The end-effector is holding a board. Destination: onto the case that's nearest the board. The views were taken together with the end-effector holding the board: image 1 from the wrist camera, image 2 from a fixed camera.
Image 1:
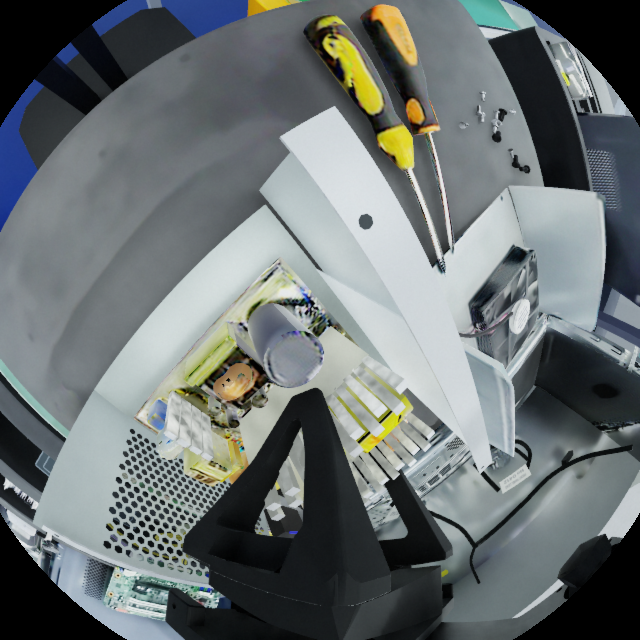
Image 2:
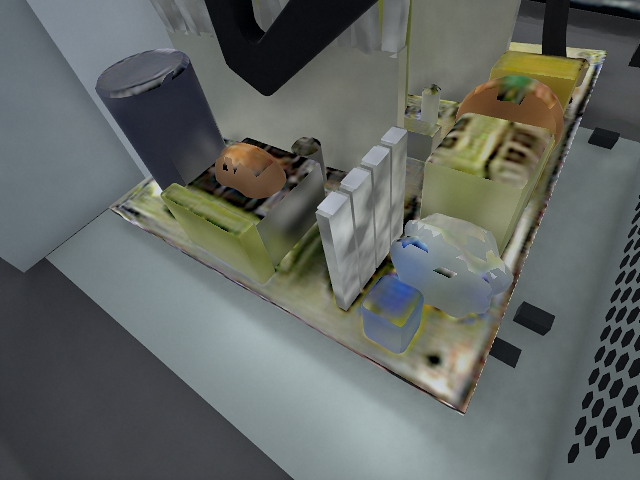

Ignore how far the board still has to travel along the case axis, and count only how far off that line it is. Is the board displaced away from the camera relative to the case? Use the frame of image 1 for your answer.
Yes
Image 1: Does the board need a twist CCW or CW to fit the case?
It needs a 2° twist CW.
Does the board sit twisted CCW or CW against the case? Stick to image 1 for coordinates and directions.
It sits twisted 2° CCW.
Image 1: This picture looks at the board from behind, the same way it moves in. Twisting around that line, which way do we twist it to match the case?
Clockwise.
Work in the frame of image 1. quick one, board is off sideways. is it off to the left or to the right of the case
to the right
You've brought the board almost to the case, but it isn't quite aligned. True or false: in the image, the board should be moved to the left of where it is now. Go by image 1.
True
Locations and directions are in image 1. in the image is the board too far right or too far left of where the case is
too far right
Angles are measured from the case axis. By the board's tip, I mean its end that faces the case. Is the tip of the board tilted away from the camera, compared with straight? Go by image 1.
Yes
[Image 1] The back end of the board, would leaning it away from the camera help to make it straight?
Yes
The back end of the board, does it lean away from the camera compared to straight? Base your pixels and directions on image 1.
No
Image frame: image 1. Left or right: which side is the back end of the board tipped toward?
Right
